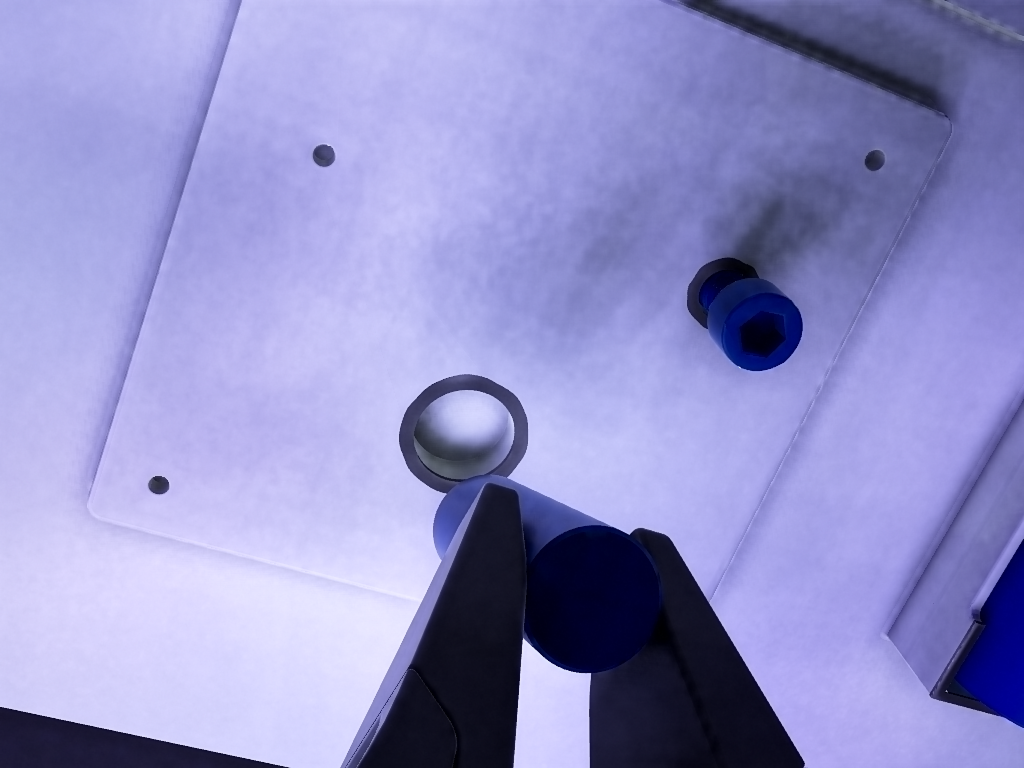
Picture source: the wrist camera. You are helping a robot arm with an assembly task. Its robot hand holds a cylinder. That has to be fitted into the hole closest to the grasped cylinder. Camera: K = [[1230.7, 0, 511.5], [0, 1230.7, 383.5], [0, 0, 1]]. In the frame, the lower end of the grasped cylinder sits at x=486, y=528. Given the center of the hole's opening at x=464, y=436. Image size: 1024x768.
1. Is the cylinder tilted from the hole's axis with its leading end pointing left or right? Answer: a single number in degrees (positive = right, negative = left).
-11

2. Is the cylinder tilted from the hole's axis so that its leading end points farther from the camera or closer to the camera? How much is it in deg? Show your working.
Leading end at x=486, y=528
30 mm back along its center line: x=543, y=567
If it were straight, that would be at x=516, y=650
The difference has a component of 64.0 px closer to the camera
At about 6.75 px/mm, that's 64.0 / 6.75 = 9.5 mm
Its tail end leans asin(9.5 / 30) = 18° that way, so its leading end points farther from the camera
So: Farther, 18 deg

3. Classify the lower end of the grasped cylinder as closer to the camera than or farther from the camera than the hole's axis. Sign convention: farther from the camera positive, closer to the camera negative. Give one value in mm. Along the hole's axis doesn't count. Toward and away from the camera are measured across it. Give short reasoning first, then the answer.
Leading end at x=486, y=528, hole at x=464, y=436
Gap along the axis ≈ 29.8 mm
Pushed straight in, it lands at x=463, y=439
Its miss has a component of 2.4 px farther from the camera
Scale that way ≈ 5.32 px/mm
Offset = 2.4 / 5.32 = 0.5 mm
So: 0.5
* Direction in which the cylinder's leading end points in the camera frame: [-0.25, -0.04, 0.97]
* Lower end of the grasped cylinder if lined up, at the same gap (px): x=487, y=525
